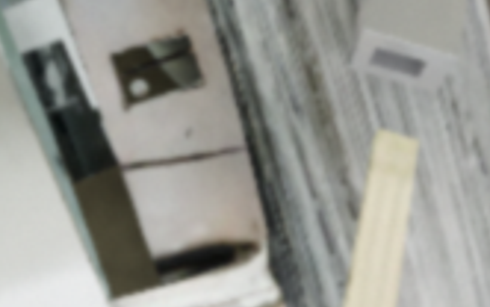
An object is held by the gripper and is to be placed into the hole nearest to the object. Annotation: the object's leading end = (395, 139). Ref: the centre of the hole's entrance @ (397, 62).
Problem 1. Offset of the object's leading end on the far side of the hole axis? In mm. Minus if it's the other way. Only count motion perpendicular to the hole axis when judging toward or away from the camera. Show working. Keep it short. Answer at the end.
Leading end at (395, 139), hole at (397, 62)
Gap along the axis ≈ 26.7 mm
Pushed straight in, it lands at (406, 73)
Its miss has a component of 9.0 px further from the camera
Scale that way ≈ 1.7 px/mm
Offset = 9.0 / 1.7 = 5.3 mm
Final answer: 5.3
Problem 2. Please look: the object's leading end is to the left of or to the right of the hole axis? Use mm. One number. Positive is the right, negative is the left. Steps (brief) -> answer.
Leading end at (395, 139), hole at (397, 62)
Gap along the axis ≈ 26.7 mm
Pushed straight in, it lands at (406, 73)
Its miss has a component of 10.7 px to the right
Scale that way ≈ 2.86 px/mm
Offset = 10.7 / 2.86 = 3.7 mm
Final answer: 3.7
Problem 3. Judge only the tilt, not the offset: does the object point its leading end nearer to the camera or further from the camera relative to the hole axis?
Further
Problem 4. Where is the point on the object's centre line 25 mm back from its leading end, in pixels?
(386, 198)
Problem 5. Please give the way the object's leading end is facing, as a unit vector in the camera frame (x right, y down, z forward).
[0.13, -0.85, 0.51]
